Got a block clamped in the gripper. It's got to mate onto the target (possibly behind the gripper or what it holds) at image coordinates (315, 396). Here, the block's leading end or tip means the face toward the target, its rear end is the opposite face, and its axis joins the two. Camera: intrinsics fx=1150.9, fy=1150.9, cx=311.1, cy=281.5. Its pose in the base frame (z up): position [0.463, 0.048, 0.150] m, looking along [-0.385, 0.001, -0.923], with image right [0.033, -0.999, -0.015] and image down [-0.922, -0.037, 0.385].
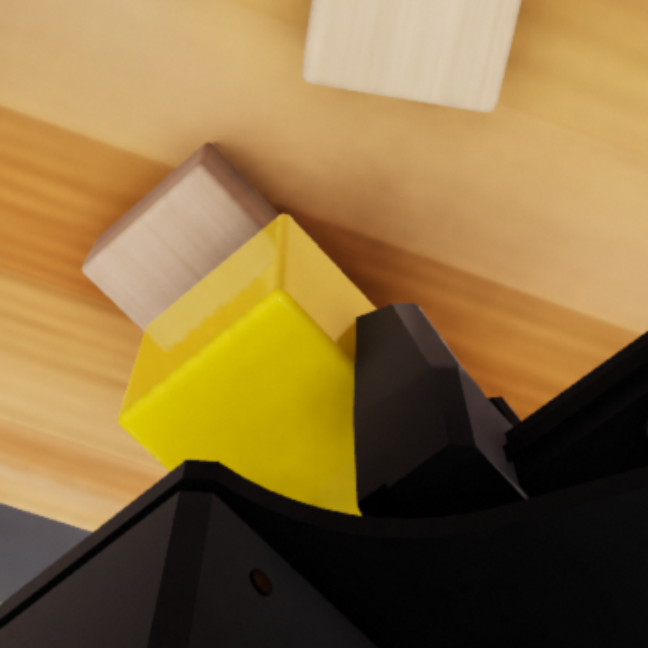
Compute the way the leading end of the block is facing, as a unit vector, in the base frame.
[0.01, 0.01, -1.00]
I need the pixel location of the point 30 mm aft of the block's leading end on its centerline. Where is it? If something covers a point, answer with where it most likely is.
(348, 508)
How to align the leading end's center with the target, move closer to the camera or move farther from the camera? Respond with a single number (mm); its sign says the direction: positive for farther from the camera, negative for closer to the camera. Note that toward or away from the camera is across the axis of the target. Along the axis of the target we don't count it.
7.6
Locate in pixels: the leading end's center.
(343, 401)
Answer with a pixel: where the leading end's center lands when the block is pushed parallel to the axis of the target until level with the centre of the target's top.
(342, 358)
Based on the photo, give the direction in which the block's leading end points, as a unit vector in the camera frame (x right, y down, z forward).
[0.00, -0.39, 0.92]
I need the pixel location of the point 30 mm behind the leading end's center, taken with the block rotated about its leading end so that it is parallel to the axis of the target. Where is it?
(345, 506)
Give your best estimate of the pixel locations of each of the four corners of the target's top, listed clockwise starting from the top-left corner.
(75, 270), (200, 160), (535, 512), (412, 597)
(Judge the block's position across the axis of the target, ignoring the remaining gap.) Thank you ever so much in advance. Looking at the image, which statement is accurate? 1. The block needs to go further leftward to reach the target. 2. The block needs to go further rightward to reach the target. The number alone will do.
1
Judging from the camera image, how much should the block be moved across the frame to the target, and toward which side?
4.7 mm toward the left
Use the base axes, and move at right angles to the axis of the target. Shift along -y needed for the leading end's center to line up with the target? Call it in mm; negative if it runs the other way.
-4.5
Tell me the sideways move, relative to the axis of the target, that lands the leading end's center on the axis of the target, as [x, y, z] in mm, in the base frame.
[-7.8, 4.5, 0.0]
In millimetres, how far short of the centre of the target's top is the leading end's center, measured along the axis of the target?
15.7 mm
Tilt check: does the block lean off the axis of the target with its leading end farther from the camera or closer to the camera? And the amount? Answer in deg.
closer, 1 degree
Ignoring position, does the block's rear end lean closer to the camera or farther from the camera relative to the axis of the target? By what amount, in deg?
farther, 1 degree
